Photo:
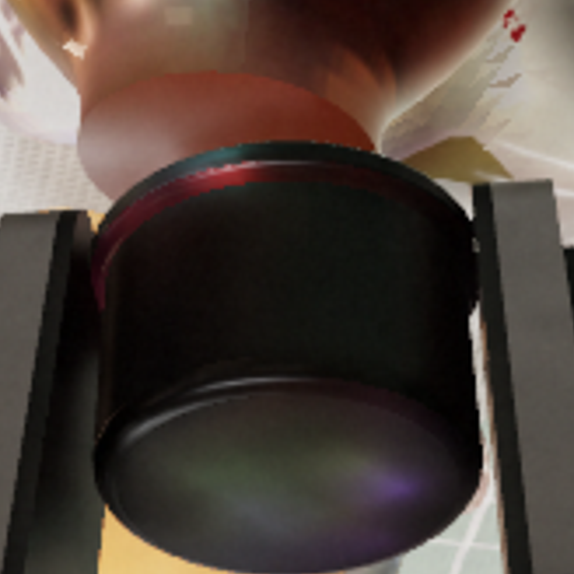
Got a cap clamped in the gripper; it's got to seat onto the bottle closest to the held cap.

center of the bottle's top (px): [227, 160]
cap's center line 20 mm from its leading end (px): [288, 478]
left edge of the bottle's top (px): [74, 147]
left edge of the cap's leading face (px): [88, 259]
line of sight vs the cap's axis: 54 deg
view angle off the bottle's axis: 57 deg
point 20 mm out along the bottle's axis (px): [205, 373]
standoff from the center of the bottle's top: 7.6 mm
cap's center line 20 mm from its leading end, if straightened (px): [268, 491]
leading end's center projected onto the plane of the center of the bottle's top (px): [291, 189]

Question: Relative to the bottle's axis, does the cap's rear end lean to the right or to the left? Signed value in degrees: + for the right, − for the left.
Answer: 4

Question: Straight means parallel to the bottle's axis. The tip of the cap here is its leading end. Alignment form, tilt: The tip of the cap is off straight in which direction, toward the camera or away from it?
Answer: The tip is off straight by 7° away from the camera.

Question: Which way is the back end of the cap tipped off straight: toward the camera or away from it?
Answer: The back end is tipped toward the camera.

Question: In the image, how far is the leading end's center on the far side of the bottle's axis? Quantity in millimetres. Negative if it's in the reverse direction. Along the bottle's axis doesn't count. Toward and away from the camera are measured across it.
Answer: 3.7

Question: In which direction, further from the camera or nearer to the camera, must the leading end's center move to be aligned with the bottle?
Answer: nearer
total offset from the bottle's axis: 6.9 mm
